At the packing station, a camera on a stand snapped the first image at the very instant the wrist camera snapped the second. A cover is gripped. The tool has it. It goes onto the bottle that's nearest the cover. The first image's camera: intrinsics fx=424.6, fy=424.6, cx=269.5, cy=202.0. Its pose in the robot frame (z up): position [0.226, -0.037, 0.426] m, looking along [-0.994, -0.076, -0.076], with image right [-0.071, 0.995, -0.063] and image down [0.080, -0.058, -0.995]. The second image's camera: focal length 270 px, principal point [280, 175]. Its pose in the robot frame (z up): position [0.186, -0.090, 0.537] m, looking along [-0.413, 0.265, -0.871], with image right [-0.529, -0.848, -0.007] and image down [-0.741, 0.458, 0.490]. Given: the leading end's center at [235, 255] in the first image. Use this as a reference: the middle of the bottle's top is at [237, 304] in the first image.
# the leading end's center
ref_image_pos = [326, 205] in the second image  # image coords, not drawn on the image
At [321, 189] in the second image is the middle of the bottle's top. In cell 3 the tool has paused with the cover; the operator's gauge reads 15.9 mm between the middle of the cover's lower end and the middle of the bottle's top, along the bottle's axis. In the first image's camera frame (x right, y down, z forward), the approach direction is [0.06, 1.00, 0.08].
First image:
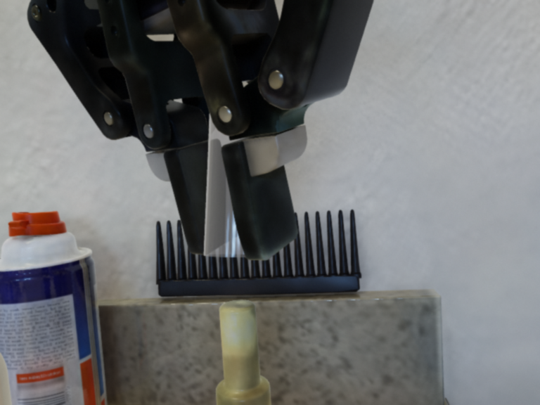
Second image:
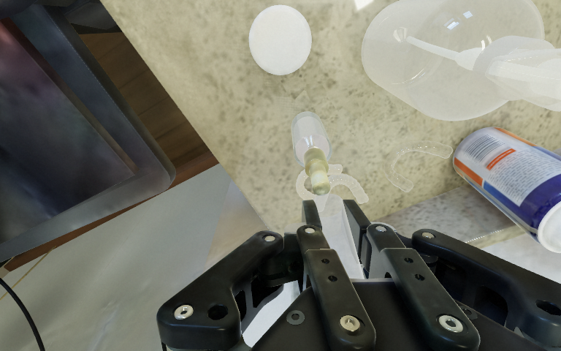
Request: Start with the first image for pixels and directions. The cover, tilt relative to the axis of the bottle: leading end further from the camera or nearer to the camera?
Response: nearer
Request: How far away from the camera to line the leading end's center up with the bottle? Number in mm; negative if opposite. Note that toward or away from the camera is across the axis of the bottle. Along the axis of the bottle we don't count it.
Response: -2.4
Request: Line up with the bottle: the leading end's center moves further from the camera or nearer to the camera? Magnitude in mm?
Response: nearer, 2.4 mm
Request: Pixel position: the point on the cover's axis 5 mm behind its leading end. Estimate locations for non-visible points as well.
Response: [236, 240]
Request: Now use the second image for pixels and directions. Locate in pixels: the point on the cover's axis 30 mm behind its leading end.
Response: [335, 245]
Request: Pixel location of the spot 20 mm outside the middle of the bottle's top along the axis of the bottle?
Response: [326, 206]
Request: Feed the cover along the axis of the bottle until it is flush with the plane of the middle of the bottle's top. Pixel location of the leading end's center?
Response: [323, 192]
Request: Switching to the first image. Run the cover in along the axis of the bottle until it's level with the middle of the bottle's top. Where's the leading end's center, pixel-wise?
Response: [239, 302]
